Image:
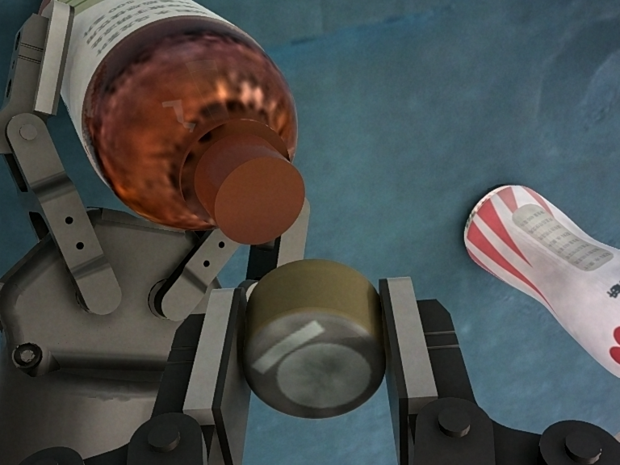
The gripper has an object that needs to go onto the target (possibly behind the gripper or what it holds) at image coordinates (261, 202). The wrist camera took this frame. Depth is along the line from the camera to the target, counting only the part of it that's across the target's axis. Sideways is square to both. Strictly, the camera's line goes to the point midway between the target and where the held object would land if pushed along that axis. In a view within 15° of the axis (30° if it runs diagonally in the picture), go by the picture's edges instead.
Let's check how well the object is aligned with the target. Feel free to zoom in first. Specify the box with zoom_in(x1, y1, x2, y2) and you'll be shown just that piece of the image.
zoom_in(120, 120, 430, 430)
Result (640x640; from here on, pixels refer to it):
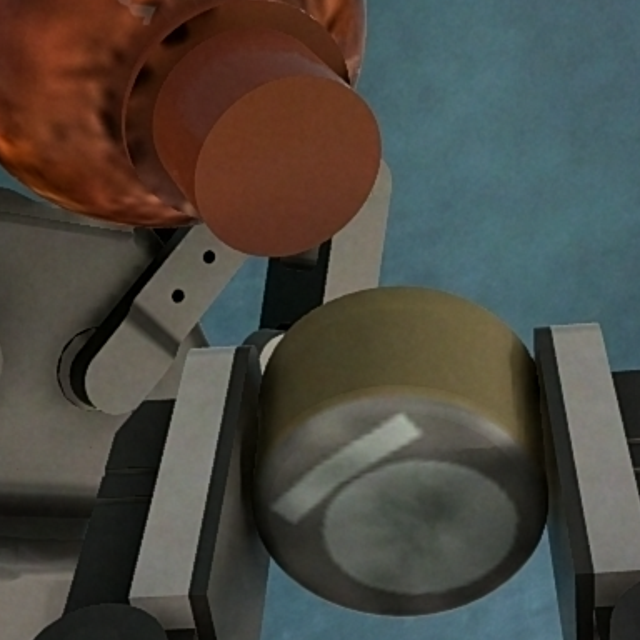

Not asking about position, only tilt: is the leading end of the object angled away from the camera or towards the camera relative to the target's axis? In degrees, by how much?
away, 16 degrees

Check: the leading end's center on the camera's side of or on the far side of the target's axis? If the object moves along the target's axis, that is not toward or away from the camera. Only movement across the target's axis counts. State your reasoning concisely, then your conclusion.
Leading end at (401, 403), target at (290, 169)
Gap along the axis ≈ 34.2 mm
Pushed straight on, it lands at (283, 252)
Its miss has a component of 59.4 px away from the camera
Scale that way ≈ 6.39 px/mm
Offset = 59.4 / 6.39 = 9.3 mm
So: far side

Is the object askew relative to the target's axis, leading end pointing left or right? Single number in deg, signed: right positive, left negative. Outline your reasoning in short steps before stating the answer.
Leading end at (401, 403)
10 mm back along its center line: (400, 463)
If it were straight, that would be at (443, 458)
The difference has a component of 36.7 px left
At about 9.76 px/mm, that's 36.7 / 9.76 = 3.8 mm
Its tail end leans asin(3.8 / 10) = 22° that way, so its leading end points right
So: +22
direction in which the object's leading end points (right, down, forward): [0.02, -0.50, 0.86]
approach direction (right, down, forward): [-0.44, -0.47, 0.77]
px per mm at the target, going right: 8.1
